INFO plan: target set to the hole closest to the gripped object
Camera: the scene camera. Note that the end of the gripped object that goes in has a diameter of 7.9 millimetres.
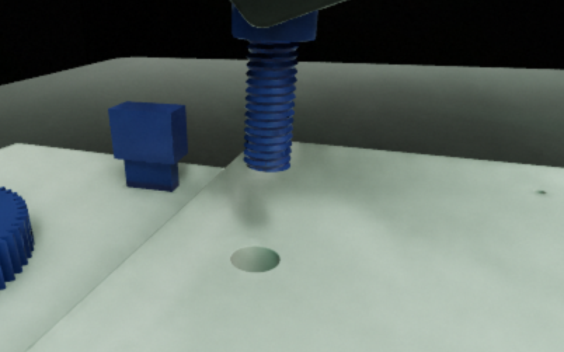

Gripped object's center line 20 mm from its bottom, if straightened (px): [269, 37]
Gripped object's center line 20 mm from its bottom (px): [273, 37]
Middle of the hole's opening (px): [255, 258]
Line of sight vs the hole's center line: 58 deg
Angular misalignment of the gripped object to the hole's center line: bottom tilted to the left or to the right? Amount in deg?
Left, 2 deg
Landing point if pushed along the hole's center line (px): [264, 259]
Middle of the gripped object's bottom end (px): [266, 164]
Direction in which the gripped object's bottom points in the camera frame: [-0.03, 0.91, 0.41]
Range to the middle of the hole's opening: 8.3 cm
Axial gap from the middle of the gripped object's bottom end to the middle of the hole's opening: 18.7 mm
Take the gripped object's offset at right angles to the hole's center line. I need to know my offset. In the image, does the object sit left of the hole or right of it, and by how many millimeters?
Right of it, 1.7 mm
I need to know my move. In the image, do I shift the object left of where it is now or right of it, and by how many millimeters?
Left of it, 1.7 mm
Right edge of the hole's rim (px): [279, 258]
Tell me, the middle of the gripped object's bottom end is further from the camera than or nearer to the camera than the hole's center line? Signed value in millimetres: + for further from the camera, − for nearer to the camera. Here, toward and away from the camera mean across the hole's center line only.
-0.5
